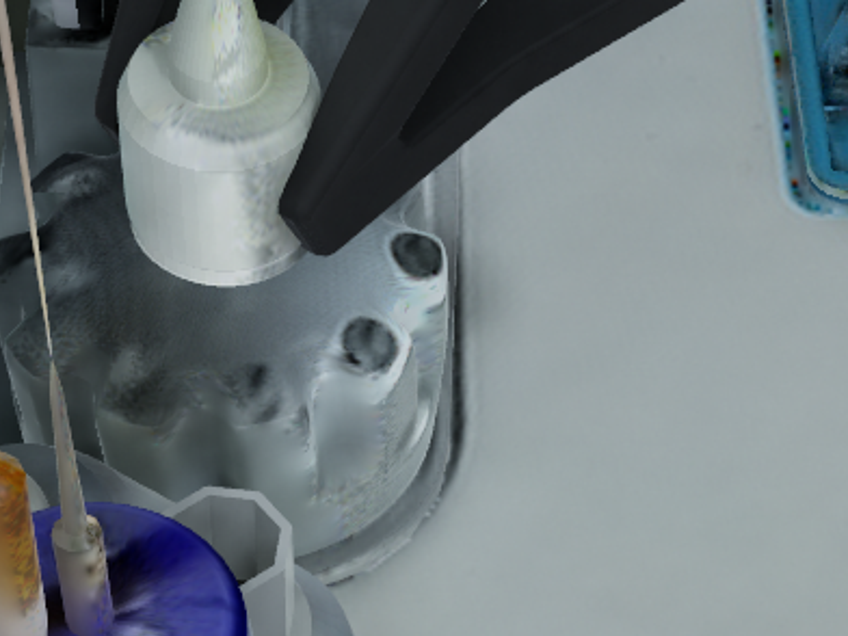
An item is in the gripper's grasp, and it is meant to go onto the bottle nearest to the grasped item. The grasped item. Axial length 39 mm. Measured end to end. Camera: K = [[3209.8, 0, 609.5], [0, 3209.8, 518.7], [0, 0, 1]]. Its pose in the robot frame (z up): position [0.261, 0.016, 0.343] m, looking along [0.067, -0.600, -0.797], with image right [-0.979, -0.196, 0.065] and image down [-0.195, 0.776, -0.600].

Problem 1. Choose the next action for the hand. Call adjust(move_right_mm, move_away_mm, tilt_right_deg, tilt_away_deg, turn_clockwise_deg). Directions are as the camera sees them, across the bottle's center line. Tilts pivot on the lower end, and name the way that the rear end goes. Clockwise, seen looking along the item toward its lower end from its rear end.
adjust(-2.3, -2.9, -1, -1, 0)
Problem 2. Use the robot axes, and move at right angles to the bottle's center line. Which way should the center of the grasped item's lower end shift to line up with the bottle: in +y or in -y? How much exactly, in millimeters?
3 mm +y
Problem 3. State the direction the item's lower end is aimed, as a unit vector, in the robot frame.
[0.01, 0.01, -1.00]
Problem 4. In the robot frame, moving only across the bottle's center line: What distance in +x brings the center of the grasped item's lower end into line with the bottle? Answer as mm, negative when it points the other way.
1
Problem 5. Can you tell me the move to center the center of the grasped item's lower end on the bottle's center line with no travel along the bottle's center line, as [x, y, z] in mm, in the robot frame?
[1.3, 3.5, 0.0]
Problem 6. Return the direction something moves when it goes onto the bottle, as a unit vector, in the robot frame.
[0.00, 0.00, -1.00]
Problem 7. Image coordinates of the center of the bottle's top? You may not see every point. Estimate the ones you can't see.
[223, 540]
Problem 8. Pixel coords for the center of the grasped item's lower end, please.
[226, 212]
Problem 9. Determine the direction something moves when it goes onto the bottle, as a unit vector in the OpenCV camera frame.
[-0.07, 0.60, 0.80]
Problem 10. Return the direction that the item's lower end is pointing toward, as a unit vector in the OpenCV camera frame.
[-0.07, 0.61, 0.79]
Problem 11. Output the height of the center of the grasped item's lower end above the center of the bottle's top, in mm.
59
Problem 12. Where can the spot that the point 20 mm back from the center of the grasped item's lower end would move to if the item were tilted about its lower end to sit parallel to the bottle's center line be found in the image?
[221, 88]
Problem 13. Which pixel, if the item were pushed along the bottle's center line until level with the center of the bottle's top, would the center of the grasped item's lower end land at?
[240, 521]
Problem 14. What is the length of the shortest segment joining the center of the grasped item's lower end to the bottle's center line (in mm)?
4
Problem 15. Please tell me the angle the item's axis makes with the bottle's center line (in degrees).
0.9
